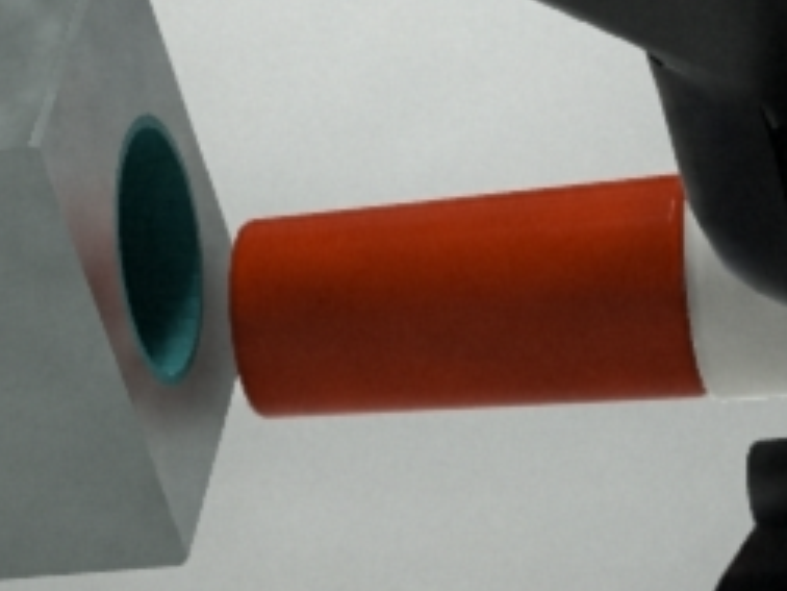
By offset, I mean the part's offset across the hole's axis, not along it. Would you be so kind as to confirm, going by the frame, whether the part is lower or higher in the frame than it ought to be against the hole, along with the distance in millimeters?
Lower, 6.0 mm
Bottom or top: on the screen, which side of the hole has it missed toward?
bottom
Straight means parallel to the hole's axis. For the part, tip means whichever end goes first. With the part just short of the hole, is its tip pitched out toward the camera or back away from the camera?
Out toward the camera
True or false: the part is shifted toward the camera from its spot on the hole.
False
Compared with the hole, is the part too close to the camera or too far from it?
Too far
